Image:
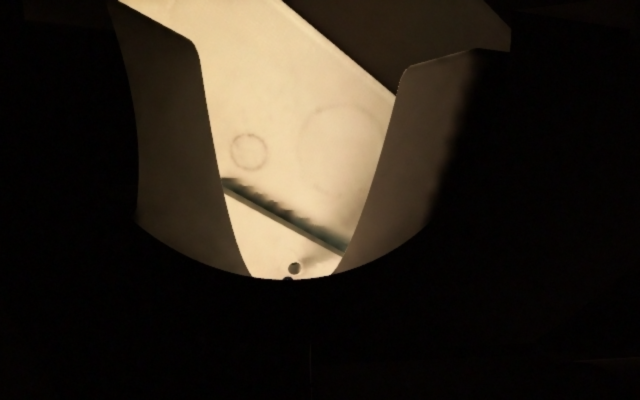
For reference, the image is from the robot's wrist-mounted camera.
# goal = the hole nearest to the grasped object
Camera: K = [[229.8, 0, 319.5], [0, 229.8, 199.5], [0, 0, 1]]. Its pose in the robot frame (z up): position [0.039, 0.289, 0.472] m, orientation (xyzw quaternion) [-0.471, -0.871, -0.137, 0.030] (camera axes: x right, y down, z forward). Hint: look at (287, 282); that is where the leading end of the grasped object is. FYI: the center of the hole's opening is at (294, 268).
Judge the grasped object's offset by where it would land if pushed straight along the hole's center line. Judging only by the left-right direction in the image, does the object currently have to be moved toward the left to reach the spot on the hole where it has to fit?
No

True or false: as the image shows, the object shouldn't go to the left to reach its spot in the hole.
True

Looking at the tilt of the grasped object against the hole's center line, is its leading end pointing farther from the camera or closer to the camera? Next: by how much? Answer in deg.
Unclear from this view: probably between 21 deg closer and 19 deg farther. A closer look or another angle would help.
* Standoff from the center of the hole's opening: 15.1 mm

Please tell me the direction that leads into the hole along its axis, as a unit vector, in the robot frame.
[0.00, 0.00, -1.00]
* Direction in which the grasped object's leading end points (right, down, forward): [-0.16, 0.01, 0.99]
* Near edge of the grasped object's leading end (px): (286, 276)

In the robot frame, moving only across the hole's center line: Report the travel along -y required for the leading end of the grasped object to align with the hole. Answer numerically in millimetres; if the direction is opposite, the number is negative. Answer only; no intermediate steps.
-4.3
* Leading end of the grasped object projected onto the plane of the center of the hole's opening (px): (286, 270)

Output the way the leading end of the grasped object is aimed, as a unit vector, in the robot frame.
[0.17, 0.14, -0.98]
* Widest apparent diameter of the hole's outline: 13 px
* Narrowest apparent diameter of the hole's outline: 12 px
